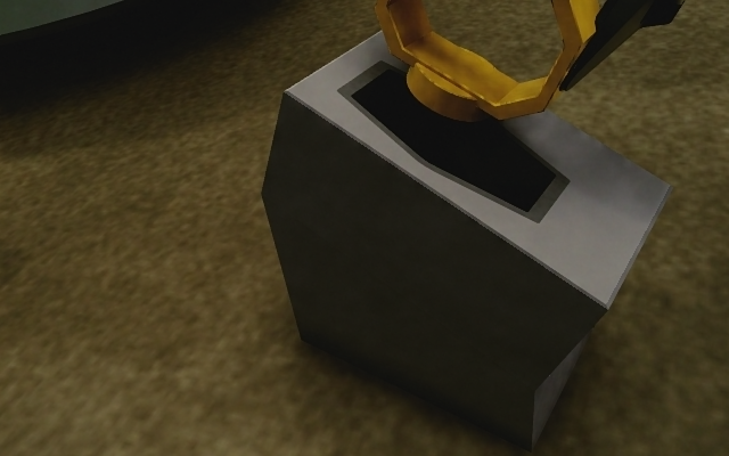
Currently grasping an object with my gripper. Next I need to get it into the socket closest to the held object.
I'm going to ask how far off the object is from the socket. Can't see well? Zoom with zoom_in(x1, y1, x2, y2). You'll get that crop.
zoom_in(250, 0, 690, 440)
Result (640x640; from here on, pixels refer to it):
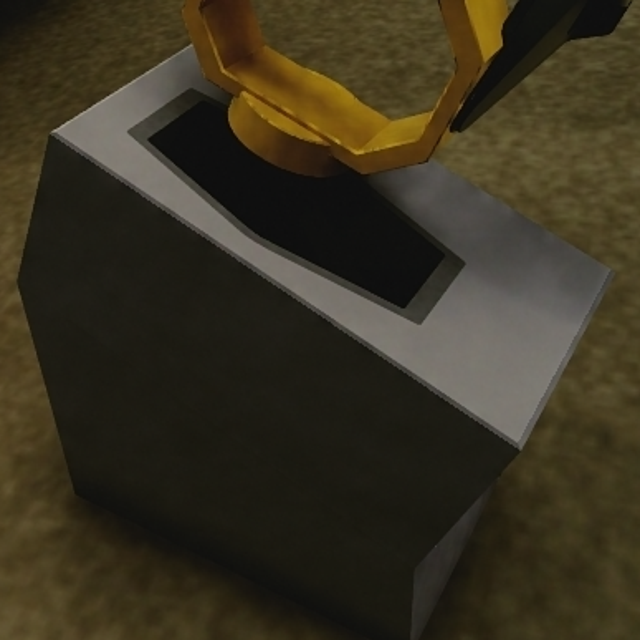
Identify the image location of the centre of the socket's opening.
x=296, y=197
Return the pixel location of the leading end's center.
x=291, y=135
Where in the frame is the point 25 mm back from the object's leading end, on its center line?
x=349, y=7
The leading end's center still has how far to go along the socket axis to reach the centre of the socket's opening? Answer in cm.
0.3 cm
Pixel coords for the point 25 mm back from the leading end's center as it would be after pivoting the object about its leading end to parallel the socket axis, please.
x=346, y=10
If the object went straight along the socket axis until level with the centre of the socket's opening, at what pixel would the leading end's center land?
x=285, y=149
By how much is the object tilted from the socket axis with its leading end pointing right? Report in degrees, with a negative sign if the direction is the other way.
0
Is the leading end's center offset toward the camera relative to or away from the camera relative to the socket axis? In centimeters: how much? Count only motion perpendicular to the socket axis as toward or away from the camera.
away, 1.2 cm
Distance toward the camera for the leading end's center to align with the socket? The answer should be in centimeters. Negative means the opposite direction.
1.2
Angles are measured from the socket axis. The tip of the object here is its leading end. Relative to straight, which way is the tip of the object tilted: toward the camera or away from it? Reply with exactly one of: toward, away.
toward
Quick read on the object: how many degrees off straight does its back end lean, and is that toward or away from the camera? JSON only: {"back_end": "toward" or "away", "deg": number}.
{"back_end": "away", "deg": 4}
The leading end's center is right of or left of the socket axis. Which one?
left
